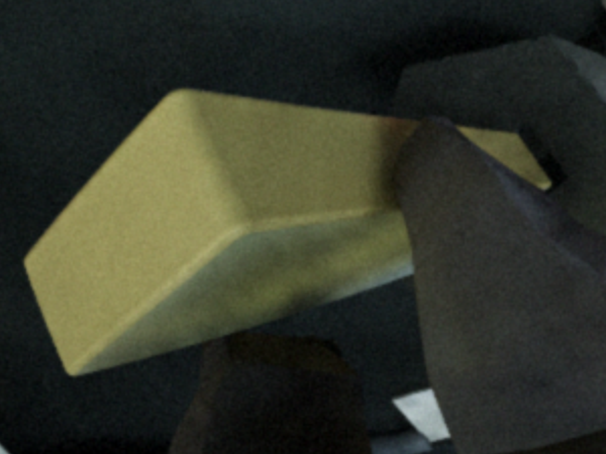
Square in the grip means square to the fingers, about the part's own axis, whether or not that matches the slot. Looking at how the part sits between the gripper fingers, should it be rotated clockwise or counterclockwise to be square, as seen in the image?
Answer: Counterclockwise

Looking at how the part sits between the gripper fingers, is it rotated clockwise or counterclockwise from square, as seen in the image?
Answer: Clockwise

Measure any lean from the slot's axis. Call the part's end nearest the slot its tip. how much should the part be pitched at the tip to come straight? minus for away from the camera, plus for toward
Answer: +6°

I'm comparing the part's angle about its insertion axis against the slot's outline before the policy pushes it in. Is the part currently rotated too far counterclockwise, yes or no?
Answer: No.
